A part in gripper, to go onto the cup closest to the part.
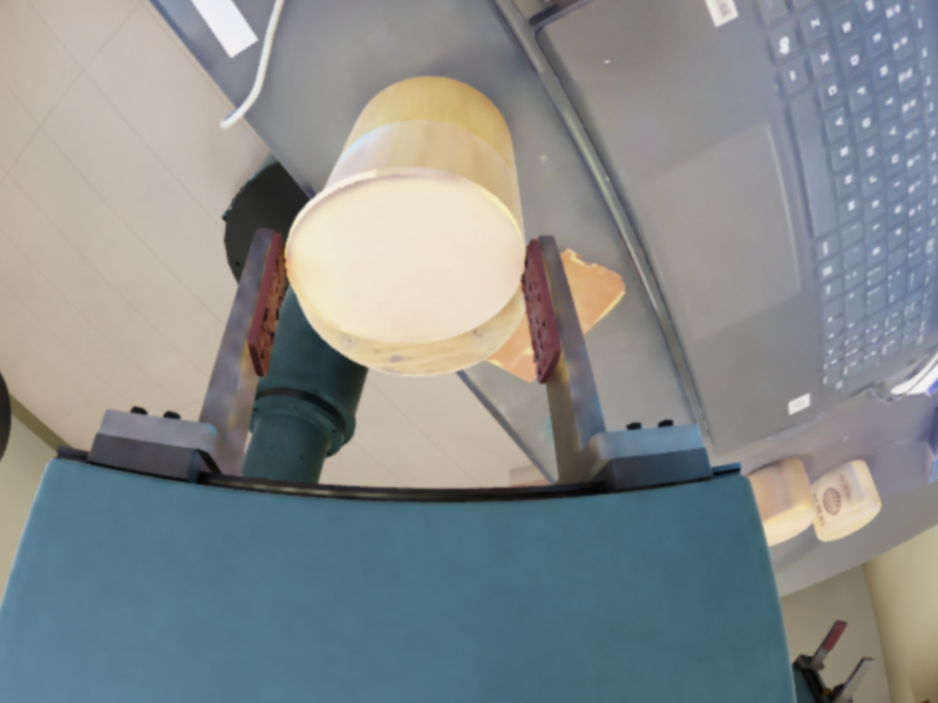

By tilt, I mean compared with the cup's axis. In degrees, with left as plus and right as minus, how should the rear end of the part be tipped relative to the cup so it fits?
+7°
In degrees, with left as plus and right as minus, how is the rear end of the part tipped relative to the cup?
-7°
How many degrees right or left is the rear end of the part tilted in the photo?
7° right.
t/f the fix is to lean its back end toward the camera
true
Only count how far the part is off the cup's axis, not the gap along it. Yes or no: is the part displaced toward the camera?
Yes
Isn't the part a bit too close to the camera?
Yes
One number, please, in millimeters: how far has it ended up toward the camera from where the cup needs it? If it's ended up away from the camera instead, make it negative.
+25 mm
